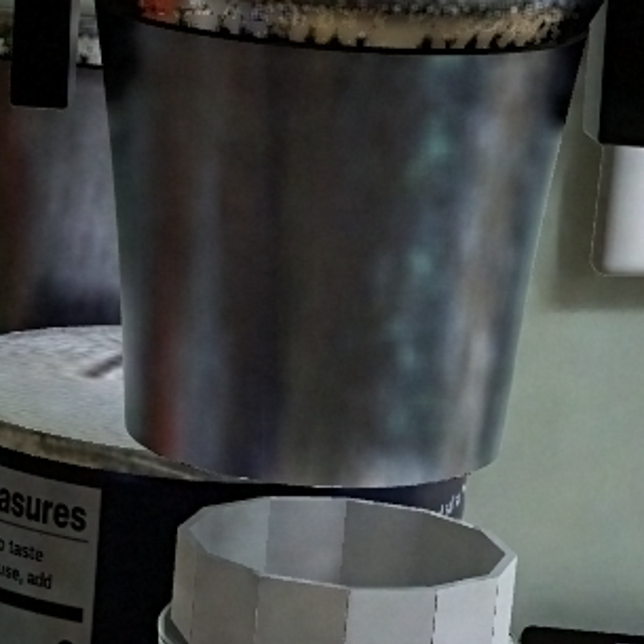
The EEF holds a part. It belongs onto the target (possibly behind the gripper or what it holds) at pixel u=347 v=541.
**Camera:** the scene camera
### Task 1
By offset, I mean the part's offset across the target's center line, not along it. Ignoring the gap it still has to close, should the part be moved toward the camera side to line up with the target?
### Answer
No
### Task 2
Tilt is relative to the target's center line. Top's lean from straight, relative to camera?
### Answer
1.6° toward the camera.
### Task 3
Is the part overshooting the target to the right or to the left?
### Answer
left
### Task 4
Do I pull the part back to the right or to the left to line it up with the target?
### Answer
right
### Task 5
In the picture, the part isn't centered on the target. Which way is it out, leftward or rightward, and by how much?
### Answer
Leftward, 5 mm
